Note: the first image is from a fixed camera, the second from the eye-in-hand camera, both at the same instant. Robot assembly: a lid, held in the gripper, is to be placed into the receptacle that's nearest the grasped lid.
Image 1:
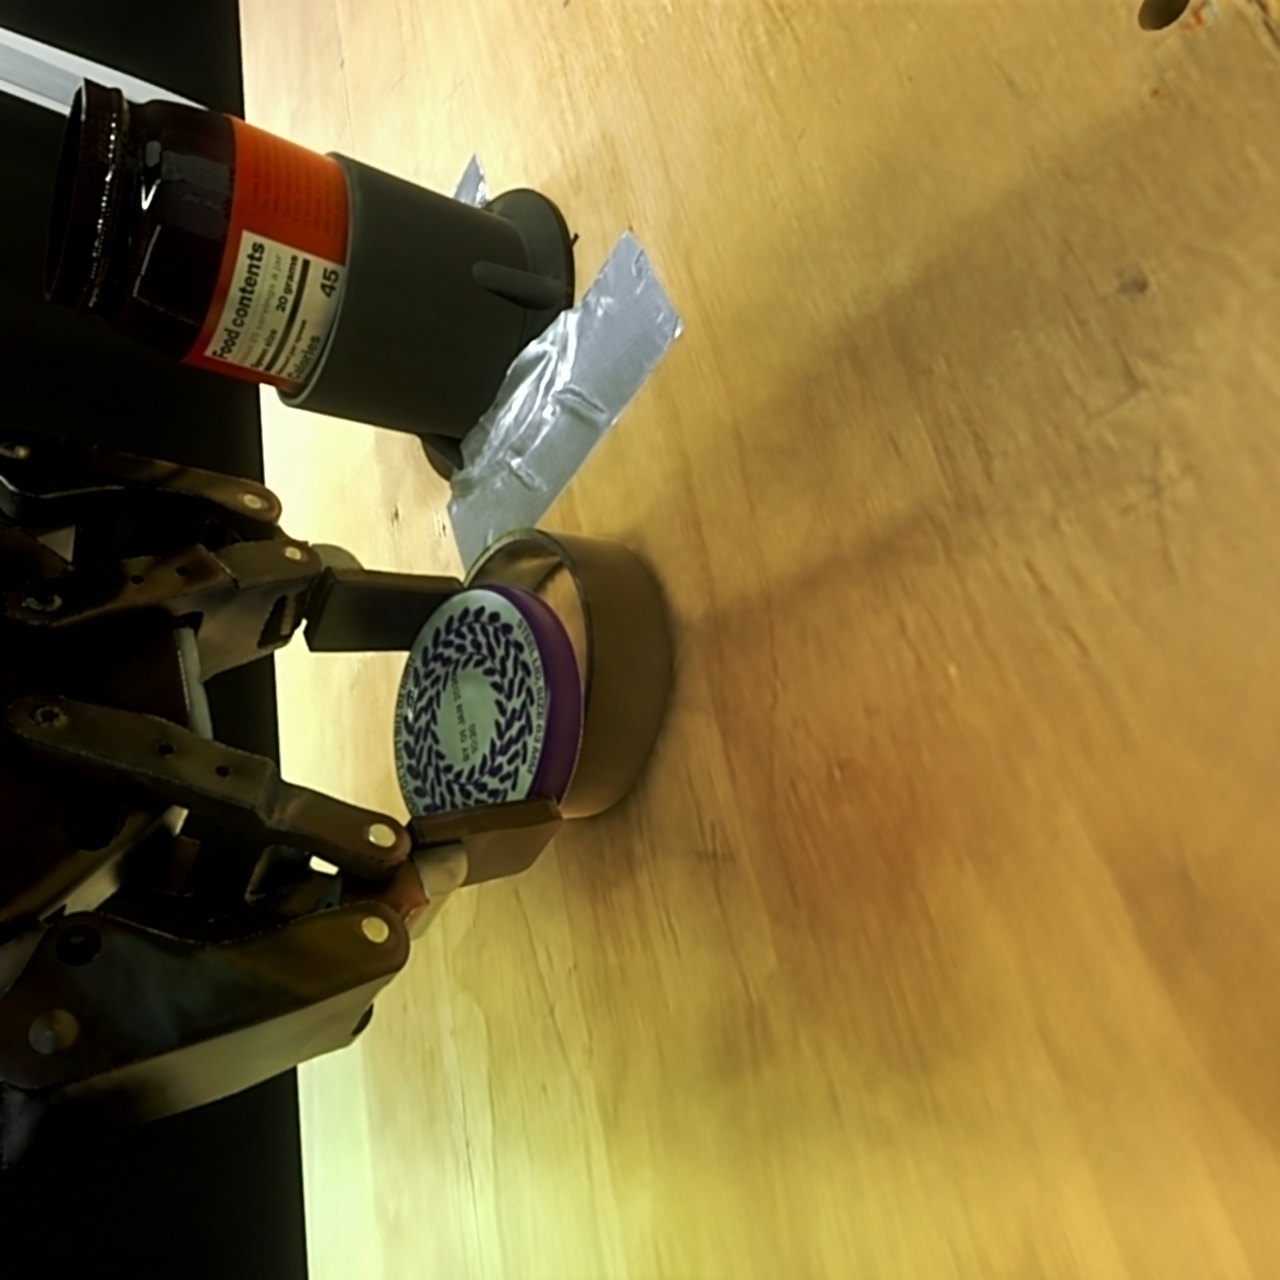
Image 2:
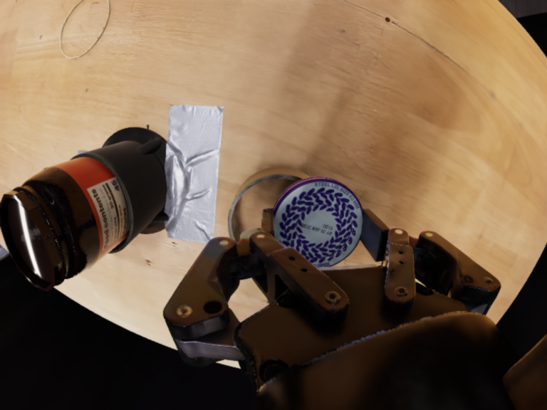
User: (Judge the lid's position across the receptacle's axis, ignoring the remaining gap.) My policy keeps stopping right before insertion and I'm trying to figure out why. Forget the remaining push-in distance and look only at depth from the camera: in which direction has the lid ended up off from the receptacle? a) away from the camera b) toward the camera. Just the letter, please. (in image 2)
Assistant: b
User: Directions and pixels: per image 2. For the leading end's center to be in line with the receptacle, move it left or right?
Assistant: left
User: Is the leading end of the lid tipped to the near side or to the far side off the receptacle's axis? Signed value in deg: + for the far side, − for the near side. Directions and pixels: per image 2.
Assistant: 4
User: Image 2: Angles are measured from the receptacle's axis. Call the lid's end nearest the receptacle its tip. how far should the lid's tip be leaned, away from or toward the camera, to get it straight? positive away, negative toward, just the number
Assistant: -4°
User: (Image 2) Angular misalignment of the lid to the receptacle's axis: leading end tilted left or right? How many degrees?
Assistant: left, 3 degrees
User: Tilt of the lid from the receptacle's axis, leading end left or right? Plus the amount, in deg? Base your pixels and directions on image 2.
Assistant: left, 3 degrees
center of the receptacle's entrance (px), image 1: (507, 674)
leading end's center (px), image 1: (494, 720)
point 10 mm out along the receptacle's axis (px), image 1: (475, 672)
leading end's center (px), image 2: (317, 223)
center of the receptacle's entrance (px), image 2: (279, 226)
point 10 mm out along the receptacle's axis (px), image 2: (279, 232)
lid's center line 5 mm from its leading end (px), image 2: (318, 225)
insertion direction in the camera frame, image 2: [0.02, -0.32, 0.95]
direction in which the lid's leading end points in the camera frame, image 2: [-0.02, -0.24, 0.97]
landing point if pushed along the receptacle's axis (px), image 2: (313, 213)
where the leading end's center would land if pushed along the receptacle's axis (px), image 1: (555, 723)
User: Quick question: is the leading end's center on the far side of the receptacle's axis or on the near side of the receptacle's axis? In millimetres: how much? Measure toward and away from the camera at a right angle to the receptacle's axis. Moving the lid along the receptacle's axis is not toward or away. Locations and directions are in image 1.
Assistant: near side, 25.8 mm
